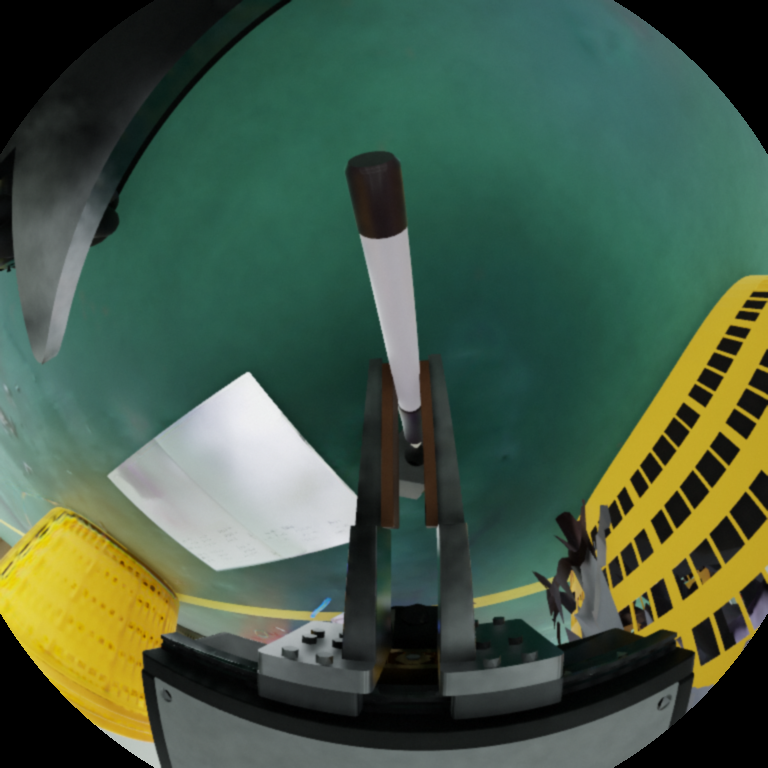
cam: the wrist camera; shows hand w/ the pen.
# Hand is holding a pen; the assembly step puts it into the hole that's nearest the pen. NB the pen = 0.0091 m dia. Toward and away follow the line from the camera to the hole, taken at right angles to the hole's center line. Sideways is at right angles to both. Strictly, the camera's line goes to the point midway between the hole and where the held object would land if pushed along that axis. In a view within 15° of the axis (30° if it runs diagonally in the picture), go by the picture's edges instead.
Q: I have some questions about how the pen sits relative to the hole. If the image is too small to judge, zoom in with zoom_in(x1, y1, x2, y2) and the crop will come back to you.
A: zoom_in(380, 390, 480, 490)
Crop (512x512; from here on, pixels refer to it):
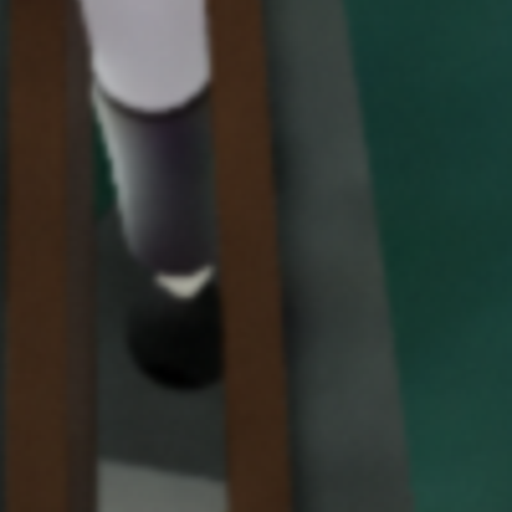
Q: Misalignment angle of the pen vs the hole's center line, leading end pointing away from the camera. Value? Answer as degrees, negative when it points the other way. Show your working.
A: Leading end at (186, 294)
50 mm back along its center line: (159, 100)
If it were straight, that would be at (255, 82)
The difference has a component of 44.2 px toward the camera
At about 12.58 px/mm, that's 44.2 / 12.58 = 3.5 mm
Its tail end leans asin(3.5 / 50) = 4° that way, so its leading end points away from the camera
Answer: 4
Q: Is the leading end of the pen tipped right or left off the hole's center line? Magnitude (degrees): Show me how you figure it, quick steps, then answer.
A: Leading end at (186, 294)
50 mm back along its center line: (159, 100)
If it were straight, that would be at (255, 82)
The difference has a component of 84.6 px left
At about 13.92 px/mm, that's 84.6 / 13.92 = 6.1 mm
Its tail end leans asin(6.1 / 50) = 7° that way, so its leading end points right
Answer: right, 7 degrees
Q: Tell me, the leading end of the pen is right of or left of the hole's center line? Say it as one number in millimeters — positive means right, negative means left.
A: -1.2
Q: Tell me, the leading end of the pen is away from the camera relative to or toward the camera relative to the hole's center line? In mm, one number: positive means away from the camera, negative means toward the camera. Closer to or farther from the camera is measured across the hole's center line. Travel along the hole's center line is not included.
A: 3.5
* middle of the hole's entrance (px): (185, 332)
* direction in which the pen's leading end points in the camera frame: [0.13, 0.47, 0.87]
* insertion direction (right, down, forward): [0.00, 0.49, 0.87]
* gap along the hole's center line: 1.1 mm
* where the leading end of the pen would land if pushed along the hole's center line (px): (185, 297)
